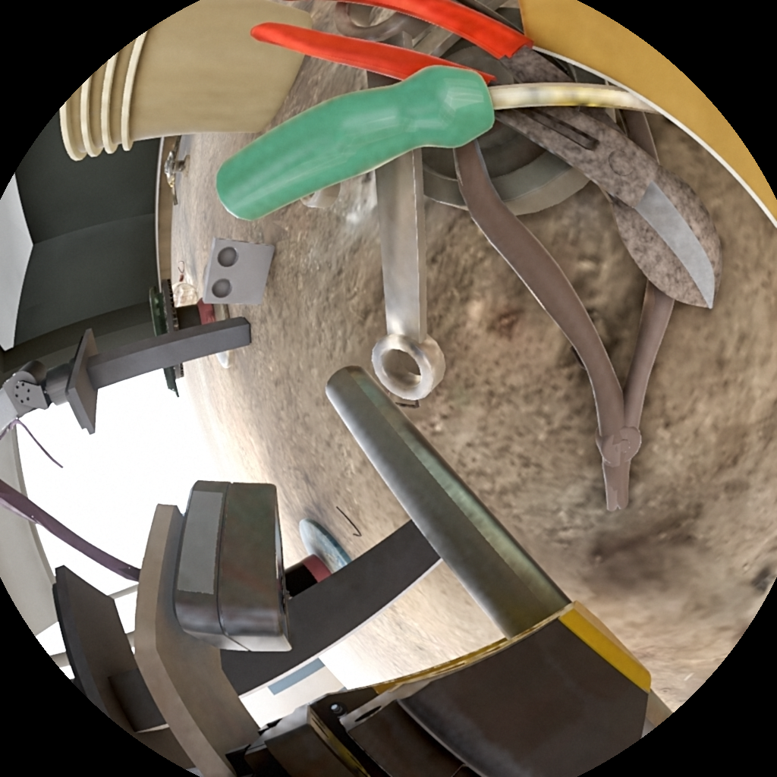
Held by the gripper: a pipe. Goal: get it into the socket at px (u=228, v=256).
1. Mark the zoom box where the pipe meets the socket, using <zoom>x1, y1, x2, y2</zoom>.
<zoom>110, 170, 540, 600</zoom>
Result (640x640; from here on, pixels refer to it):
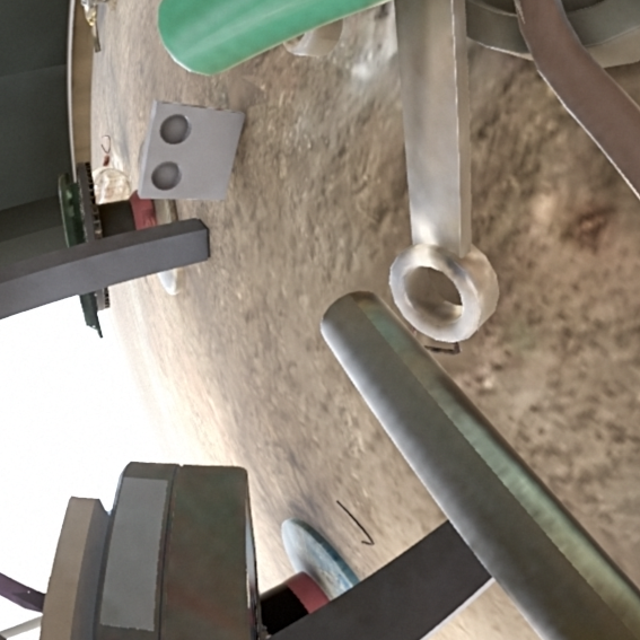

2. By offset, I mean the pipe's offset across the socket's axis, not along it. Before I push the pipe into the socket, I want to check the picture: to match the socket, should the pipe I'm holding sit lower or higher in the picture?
higher

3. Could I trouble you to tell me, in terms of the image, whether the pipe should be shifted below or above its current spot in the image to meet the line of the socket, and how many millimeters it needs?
Above, 14.5 mm

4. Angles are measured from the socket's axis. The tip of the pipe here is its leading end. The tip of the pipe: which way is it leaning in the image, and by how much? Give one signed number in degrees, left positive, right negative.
-10.2°

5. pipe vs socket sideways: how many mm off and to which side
7.4 mm, left

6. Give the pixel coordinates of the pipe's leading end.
(352, 317)

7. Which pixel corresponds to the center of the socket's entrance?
(175, 129)

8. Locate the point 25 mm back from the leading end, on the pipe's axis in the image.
(383, 358)

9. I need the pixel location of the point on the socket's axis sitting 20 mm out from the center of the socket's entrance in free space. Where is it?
(181, 134)

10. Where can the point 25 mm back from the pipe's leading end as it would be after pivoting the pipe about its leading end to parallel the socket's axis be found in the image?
(394, 355)

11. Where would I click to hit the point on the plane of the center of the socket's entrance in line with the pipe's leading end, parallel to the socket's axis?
(171, 148)

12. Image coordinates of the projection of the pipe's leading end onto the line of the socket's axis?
(365, 279)

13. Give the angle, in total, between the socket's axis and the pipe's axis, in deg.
10.8
